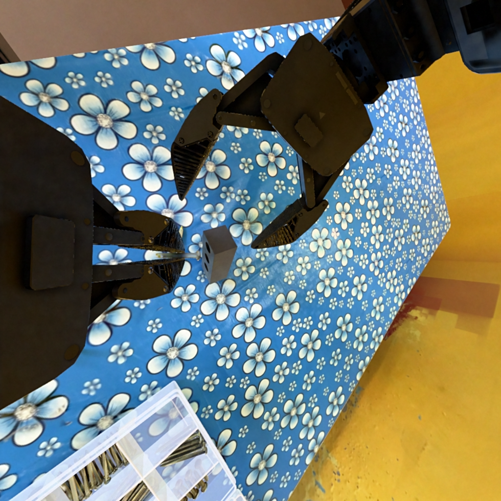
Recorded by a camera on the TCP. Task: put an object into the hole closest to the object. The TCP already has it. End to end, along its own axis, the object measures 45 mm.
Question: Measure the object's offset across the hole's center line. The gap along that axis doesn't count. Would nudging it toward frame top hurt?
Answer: Yes

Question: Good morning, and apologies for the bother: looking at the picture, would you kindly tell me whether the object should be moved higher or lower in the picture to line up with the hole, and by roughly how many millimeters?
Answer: Lower, by 5.7 mm

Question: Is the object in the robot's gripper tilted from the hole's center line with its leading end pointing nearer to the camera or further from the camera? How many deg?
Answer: Further, 7 deg

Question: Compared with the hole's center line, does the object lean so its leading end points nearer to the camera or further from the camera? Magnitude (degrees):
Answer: Further, 7 deg

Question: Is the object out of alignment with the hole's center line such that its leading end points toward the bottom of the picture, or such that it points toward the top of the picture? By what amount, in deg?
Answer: Down, 18 deg

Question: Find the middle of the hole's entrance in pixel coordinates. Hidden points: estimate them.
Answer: x=207, y=258

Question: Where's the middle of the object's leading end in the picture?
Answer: x=200, y=255

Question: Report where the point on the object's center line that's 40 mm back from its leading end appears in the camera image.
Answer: x=161, y=255

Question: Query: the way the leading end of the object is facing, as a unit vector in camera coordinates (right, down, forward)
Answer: [0.85, 0.01, 0.52]

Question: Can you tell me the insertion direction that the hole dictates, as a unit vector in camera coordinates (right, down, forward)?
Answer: [0.85, -0.31, 0.43]

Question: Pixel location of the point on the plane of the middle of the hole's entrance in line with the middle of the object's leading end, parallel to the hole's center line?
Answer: x=205, y=253

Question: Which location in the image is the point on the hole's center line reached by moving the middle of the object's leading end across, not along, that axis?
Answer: x=201, y=260

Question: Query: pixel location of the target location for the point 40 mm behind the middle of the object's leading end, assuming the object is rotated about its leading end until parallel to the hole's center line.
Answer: x=163, y=267
